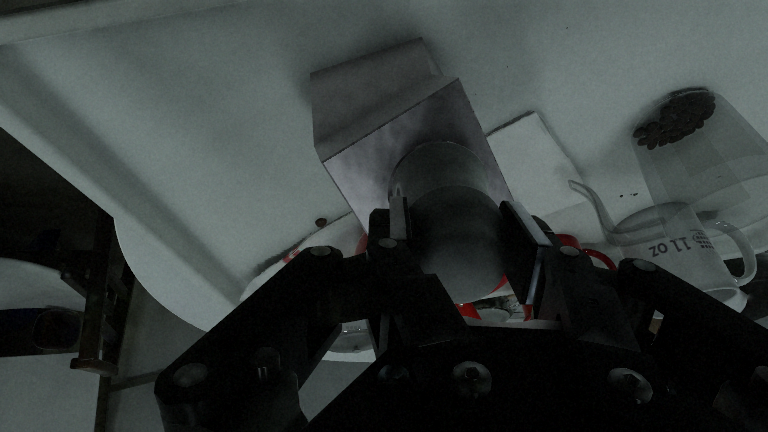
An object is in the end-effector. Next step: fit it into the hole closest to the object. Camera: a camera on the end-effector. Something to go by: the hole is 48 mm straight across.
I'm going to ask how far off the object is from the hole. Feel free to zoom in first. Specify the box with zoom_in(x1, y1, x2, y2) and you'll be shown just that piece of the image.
zoom_in(340, 70, 630, 360)
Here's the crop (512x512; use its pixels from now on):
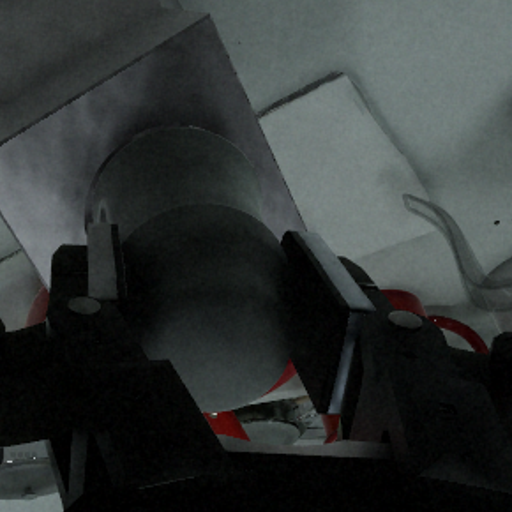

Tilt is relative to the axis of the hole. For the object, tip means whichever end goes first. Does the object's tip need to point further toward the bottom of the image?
Yes

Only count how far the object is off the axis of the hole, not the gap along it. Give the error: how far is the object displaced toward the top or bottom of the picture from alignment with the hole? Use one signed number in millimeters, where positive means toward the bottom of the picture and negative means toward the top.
-4 mm

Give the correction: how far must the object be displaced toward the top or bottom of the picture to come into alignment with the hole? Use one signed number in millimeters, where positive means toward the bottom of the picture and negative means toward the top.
+4 mm

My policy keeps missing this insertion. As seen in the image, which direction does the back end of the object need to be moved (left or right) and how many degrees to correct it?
Right, 13.2 degrees
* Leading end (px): (176, 207)
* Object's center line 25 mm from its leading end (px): (187, 249)
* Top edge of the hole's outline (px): (172, 124)
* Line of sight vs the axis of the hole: 25.6 degrees
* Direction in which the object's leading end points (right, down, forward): [0.01, -0.45, 0.89]
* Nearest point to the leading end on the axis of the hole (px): (180, 221)
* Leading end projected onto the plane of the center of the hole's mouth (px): (164, 198)
